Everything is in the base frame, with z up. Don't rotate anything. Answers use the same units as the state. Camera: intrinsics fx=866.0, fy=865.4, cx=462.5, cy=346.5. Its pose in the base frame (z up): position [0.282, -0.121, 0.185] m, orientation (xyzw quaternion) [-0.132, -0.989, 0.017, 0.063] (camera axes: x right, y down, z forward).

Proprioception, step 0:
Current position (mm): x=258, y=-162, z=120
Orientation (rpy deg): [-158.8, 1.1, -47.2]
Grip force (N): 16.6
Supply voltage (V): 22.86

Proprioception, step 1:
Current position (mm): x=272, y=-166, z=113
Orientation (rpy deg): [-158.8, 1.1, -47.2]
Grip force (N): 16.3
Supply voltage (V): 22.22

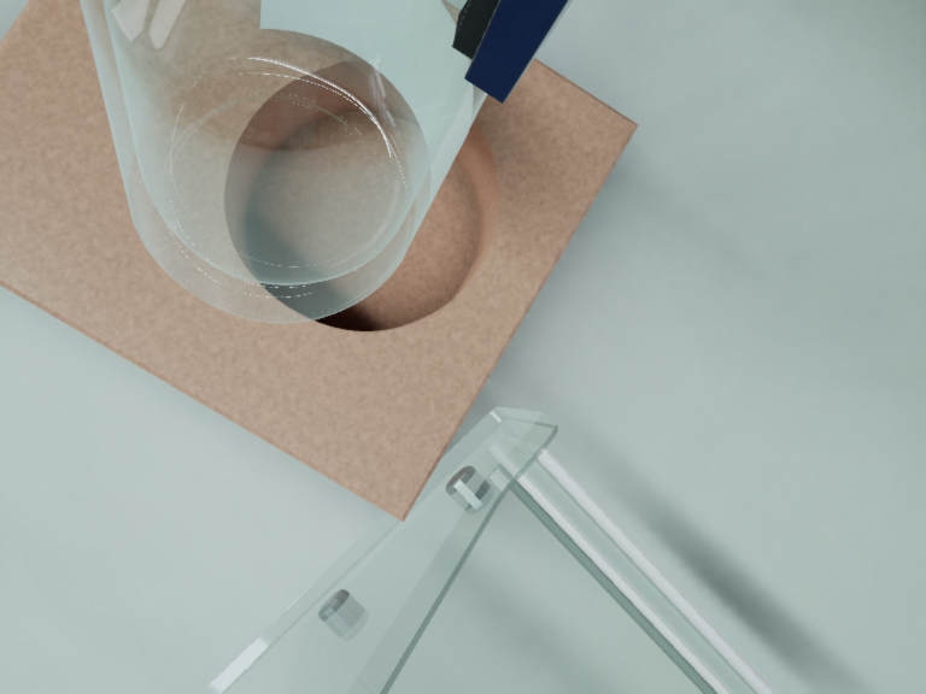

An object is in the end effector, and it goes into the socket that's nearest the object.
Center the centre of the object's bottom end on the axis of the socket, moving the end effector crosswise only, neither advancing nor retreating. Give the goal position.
x=259, y=-164, z=113
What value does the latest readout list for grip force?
16.3 N
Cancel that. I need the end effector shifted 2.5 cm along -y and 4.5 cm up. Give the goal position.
x=272, y=-191, z=158
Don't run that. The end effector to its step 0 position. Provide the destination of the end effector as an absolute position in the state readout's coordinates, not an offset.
x=258, y=-162, z=120
